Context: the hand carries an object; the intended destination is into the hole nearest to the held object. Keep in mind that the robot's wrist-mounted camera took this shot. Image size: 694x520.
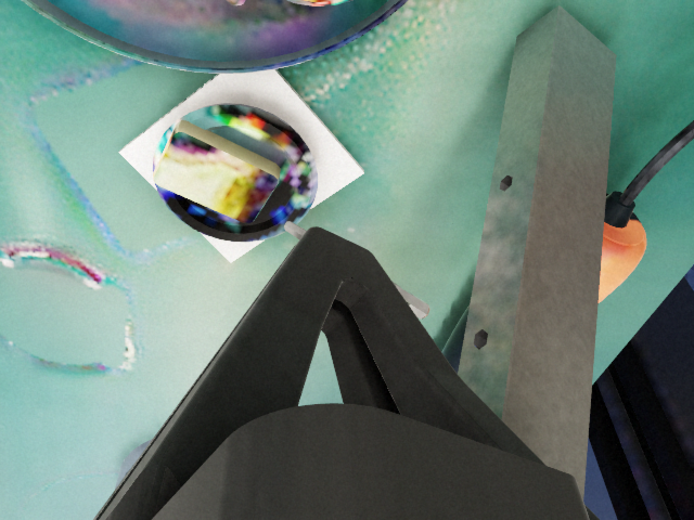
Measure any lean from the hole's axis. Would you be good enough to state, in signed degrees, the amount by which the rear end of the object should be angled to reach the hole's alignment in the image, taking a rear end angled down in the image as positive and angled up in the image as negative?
+4°
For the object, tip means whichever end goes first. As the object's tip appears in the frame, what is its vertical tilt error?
Tip tilted down
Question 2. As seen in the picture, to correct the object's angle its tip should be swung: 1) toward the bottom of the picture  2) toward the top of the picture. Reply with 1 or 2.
2
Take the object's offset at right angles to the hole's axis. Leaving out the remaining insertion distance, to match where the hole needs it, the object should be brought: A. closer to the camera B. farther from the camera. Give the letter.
B
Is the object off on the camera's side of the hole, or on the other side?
the camera's side
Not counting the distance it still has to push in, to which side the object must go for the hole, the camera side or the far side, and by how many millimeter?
To the far side, 2.4 mm.
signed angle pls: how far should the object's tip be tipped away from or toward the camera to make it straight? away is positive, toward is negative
+7°
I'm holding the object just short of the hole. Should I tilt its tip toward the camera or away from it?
Away from the camera.
